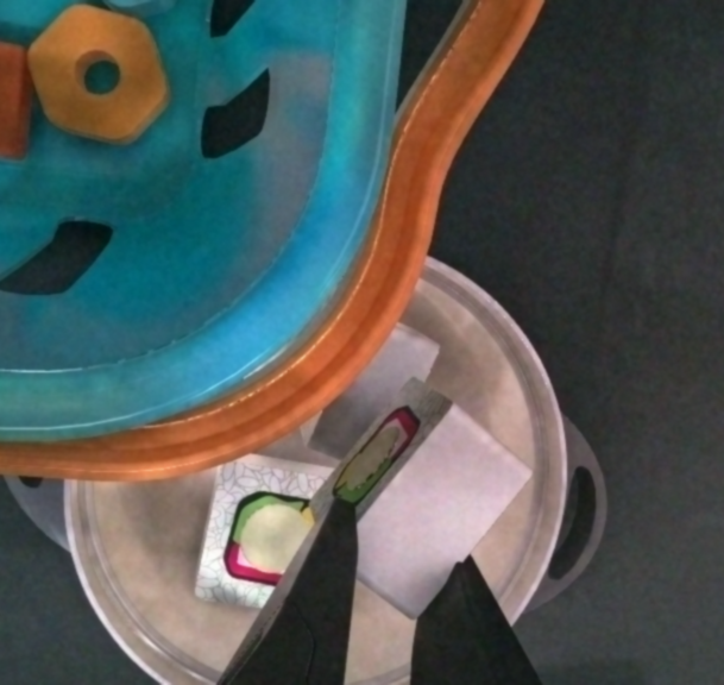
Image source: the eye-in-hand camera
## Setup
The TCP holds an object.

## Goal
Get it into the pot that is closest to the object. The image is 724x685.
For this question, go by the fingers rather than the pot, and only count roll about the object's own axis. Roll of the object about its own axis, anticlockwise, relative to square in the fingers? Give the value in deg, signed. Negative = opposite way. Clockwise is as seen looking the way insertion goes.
-13
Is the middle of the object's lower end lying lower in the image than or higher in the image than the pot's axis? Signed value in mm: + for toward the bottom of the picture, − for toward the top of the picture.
-5.4
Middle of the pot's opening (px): (331, 488)
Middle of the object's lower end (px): (395, 466)
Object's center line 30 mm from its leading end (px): (426, 503)
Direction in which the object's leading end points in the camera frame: [-0.21, -0.10, 0.97]
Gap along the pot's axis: 3.8 mm
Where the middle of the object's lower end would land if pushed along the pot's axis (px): (392, 462)
